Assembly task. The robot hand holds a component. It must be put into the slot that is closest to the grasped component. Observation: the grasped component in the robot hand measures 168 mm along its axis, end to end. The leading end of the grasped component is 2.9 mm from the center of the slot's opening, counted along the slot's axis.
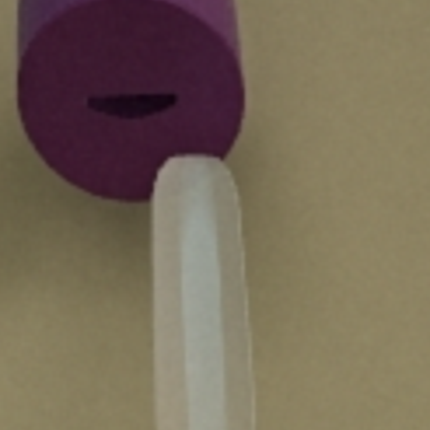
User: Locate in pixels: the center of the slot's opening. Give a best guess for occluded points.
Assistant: (132, 106)
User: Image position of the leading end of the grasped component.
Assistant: (192, 156)
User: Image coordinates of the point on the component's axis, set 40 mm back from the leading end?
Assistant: (204, 357)
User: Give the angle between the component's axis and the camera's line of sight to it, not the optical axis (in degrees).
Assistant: 34.1°
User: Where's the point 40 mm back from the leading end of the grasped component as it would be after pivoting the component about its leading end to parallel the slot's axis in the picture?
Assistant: (208, 375)
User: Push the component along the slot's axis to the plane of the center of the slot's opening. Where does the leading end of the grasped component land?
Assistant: (191, 142)
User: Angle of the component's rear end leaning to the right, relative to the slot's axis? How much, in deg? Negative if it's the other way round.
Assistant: -0.6
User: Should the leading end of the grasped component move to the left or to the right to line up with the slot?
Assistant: Left
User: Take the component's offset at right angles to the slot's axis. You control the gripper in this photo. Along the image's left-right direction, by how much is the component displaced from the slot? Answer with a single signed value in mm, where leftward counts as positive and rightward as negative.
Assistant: -8.0 mm
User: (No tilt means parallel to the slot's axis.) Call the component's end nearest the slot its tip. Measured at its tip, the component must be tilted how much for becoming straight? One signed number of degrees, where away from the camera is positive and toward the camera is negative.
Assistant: -4.3°
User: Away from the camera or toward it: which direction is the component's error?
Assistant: Away from the camera.
